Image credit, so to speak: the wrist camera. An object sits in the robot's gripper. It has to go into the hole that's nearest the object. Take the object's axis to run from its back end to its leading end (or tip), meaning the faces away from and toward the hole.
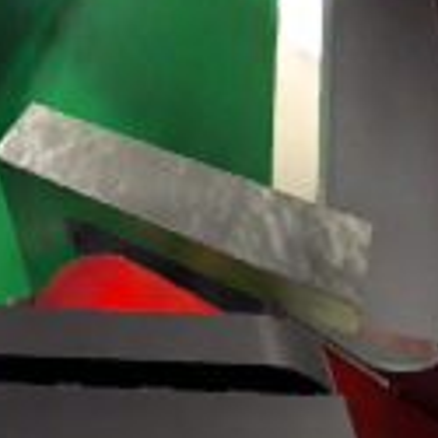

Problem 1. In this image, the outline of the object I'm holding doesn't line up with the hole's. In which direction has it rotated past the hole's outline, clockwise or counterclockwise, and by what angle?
Clockwise, 8°.
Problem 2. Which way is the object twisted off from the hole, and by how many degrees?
Clockwise, 8°
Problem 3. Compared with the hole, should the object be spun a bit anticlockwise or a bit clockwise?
anticlockwise
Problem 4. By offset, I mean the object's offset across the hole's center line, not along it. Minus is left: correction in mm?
-6.0 mm
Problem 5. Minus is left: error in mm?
6.0 mm
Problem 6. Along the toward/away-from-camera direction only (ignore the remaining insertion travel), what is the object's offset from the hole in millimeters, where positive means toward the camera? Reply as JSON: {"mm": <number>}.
{"mm": 12.4}
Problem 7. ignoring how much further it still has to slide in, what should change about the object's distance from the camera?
make it farther
